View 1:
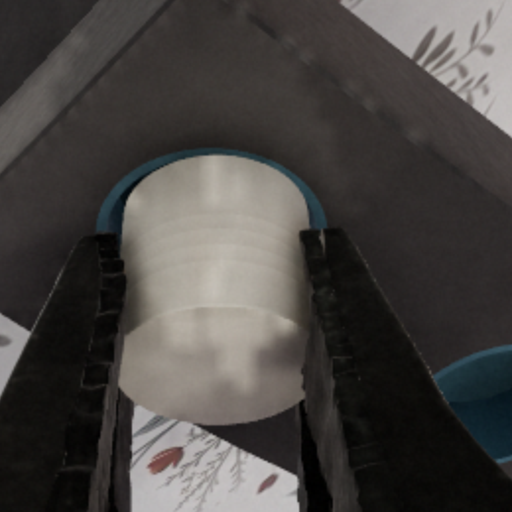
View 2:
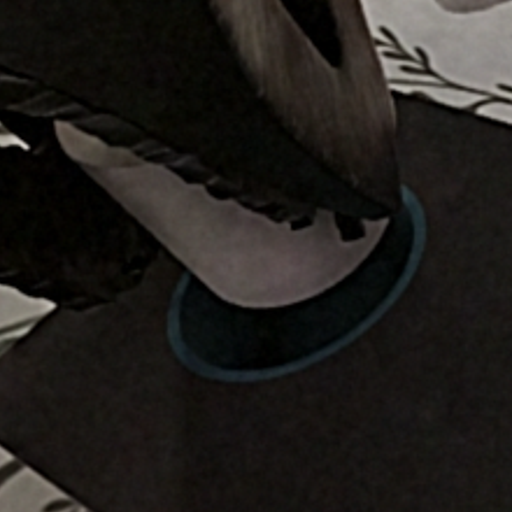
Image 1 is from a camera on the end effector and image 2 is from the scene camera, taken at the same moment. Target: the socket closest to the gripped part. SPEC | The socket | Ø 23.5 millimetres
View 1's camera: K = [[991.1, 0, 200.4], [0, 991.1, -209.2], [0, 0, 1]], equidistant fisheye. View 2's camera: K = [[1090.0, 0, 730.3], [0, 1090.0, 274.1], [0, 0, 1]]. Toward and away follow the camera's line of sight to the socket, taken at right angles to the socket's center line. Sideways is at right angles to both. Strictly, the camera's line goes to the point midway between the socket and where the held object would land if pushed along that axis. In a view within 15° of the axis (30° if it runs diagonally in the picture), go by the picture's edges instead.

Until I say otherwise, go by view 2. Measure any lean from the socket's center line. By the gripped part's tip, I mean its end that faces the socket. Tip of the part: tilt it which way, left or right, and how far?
3.0° to the left
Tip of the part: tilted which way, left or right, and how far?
3.0° to the right
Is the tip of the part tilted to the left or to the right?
The tip is tilted to the right.
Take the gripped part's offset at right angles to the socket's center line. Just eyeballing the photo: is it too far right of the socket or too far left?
It's too far right.
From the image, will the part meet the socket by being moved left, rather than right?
Yes
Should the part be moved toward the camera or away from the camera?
toward the camera
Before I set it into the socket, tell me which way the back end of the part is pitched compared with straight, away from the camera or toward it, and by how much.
Toward the camera by 6.7°
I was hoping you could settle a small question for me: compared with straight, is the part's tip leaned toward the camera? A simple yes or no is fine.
No
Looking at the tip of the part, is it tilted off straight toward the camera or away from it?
Away
